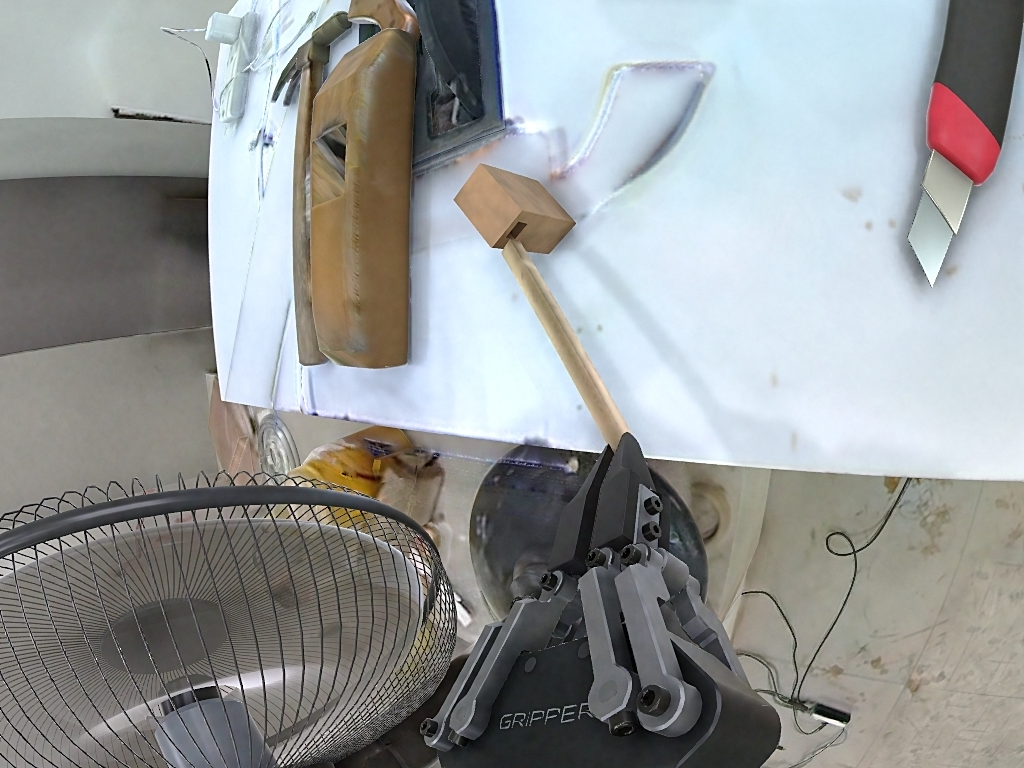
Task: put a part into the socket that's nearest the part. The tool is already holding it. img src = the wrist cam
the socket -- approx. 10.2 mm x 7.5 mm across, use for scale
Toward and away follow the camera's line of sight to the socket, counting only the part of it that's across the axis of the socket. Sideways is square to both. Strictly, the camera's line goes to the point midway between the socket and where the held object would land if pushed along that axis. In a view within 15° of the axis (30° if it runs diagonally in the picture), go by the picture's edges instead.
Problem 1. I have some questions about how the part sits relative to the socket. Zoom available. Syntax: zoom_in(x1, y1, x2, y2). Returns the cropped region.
zoom_in(470, 200, 570, 300)
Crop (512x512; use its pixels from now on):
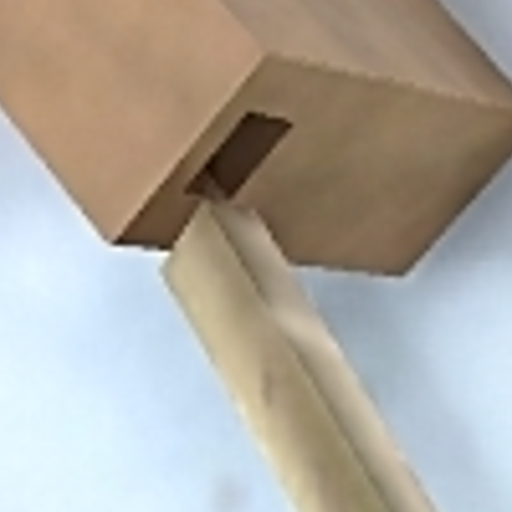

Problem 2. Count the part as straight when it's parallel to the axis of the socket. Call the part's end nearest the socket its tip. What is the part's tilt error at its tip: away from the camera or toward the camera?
The tip is off by 8° away from the camera.

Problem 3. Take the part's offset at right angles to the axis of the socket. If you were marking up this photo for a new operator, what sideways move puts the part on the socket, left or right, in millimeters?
Right, 7.0 mm

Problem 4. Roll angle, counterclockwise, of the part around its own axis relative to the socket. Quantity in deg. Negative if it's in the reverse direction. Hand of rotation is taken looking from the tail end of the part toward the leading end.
9

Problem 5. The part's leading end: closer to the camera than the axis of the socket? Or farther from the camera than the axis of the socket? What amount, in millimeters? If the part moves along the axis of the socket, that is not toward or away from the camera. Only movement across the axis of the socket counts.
farther, 1.4 mm

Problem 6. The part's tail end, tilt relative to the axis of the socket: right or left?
left

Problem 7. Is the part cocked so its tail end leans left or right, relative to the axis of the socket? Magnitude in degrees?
left, 6 degrees

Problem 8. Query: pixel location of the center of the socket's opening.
[238, 156]

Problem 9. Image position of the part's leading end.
[205, 238]

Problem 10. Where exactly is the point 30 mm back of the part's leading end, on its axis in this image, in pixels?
[352, 487]

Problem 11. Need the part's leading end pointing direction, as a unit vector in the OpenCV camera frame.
[-0.41, -0.83, 0.37]

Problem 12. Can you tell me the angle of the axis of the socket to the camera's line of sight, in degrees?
61 degrees

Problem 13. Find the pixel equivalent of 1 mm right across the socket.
11.1

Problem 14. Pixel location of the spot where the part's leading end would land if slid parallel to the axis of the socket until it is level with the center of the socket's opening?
[183, 210]
